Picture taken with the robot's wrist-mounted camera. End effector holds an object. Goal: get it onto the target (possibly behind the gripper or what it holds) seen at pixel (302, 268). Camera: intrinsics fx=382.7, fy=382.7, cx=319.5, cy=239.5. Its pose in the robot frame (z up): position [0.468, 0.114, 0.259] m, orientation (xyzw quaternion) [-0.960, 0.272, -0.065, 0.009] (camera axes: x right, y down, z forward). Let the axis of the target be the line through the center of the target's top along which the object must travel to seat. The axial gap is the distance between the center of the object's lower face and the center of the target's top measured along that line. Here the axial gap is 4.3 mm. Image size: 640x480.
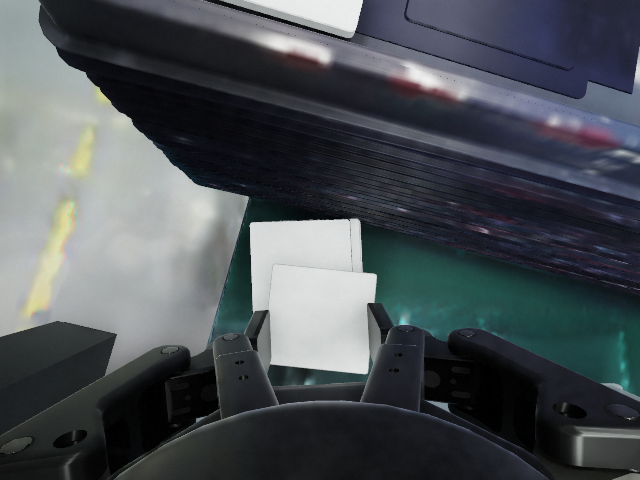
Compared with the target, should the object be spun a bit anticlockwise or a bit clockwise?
anticlockwise
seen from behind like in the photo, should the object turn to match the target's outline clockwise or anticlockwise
anticlockwise
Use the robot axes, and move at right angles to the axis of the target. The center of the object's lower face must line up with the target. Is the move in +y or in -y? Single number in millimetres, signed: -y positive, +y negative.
-23.2
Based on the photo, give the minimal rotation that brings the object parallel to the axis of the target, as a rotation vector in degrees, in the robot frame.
[4, 6, 0]
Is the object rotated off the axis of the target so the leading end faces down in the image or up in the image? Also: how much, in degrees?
Unclear from this view: somewhere between 27 degrees up and 3 degrees down. I'd look again from closer, or from another side.
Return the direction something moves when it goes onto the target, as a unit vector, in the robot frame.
[0.00, 0.00, -1.00]
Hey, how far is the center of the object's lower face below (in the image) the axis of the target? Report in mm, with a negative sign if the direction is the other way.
+22.5
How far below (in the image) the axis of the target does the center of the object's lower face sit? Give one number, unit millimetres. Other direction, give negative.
+22.5
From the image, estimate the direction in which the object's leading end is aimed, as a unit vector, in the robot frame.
[0.11, -0.06, -0.99]
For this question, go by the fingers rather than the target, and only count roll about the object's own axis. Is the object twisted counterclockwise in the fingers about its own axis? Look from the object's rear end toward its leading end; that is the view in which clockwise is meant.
No
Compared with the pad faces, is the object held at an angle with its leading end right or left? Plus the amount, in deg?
Can't tell exactly from this view: somewhere between 9 degrees left and 37 degrees right. I'd look again from closer, or from another side.
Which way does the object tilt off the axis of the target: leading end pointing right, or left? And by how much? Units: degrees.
Can't tell exactly from this view: somewhere between 16 degrees left and 14 degrees right. I'd look again from closer, or from another side.
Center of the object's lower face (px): [319, 317]
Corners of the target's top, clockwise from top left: [248, 221], [350, 218], [355, 314], [251, 320]
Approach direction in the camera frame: [-0.12, 0.05, 0.99]
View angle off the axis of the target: 4 degrees
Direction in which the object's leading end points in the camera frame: [0.00, 0.05, 1.00]
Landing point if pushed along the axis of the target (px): [318, 316]
